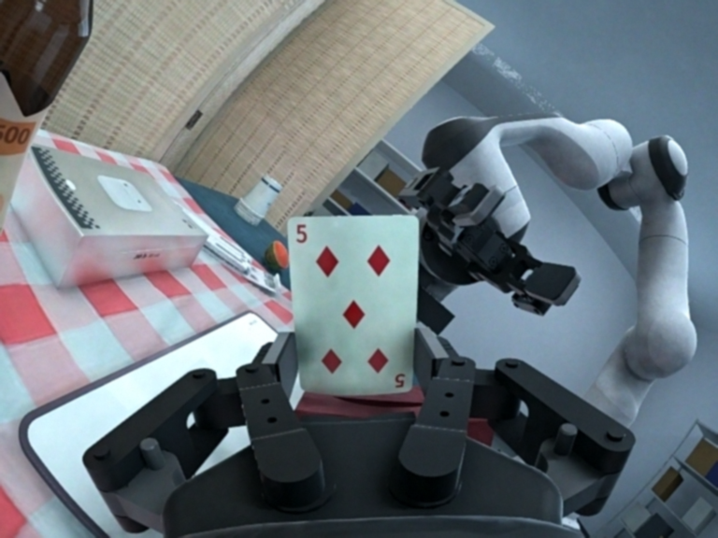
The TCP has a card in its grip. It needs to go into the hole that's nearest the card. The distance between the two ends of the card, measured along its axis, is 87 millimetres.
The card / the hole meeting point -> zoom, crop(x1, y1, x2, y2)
crop(190, 160, 540, 510)
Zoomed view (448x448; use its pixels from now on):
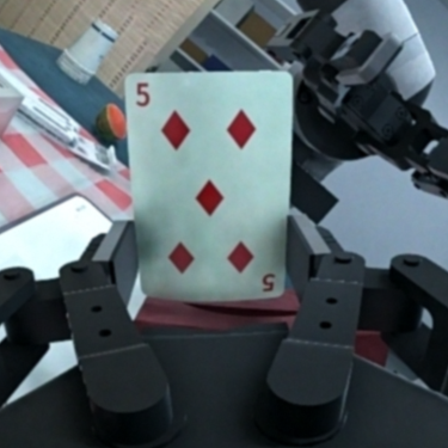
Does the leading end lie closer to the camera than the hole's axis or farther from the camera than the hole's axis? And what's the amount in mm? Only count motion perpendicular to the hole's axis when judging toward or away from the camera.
4.5 mm closer
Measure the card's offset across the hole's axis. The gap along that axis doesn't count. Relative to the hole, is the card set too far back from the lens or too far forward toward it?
Too far forward toward the lens, 4.5 mm.
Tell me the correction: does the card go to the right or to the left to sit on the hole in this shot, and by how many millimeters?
To the right, 19.0 millimeters
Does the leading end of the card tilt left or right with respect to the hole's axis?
right
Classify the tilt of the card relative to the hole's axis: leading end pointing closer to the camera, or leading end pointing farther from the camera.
farther
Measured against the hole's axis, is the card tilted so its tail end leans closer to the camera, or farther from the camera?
closer
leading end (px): [211, 299]
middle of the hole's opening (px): [258, 312]
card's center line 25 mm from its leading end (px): [210, 243]
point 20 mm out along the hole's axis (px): [263, 266]
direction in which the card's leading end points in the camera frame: [0.01, 0.97, 0.23]
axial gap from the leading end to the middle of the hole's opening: 5.8 mm
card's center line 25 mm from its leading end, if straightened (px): [217, 238]
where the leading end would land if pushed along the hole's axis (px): [210, 312]
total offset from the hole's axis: 19.5 mm
